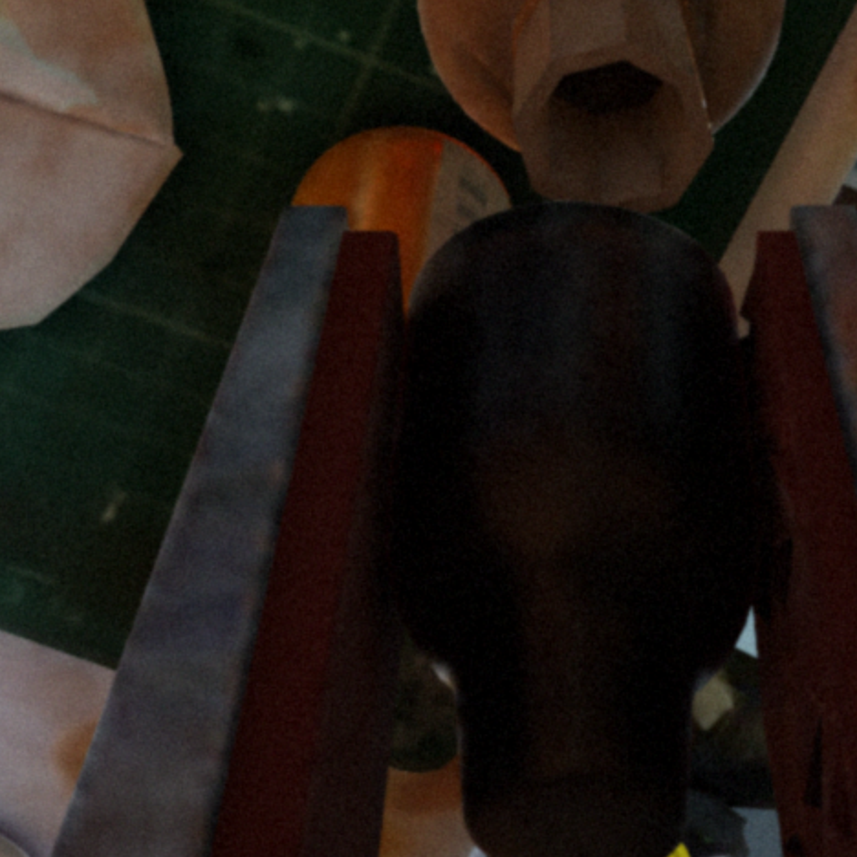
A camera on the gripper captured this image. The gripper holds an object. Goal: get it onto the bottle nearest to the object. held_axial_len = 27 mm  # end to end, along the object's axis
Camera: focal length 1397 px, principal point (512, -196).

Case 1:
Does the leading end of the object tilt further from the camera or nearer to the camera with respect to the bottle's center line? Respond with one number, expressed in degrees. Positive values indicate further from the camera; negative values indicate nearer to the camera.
-15

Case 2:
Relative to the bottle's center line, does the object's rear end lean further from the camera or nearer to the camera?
Further

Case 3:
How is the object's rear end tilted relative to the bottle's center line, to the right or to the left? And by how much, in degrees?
Left, 2°

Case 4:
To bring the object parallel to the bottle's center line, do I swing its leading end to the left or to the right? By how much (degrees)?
Left, 2°
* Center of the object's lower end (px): (571, 313)
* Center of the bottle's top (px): (613, 134)
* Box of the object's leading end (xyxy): [409, 196, 735, 418]
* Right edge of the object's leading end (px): (735, 310)
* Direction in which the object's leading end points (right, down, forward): [0.03, -0.50, 0.86]
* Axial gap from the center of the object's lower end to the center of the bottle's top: 21 mm
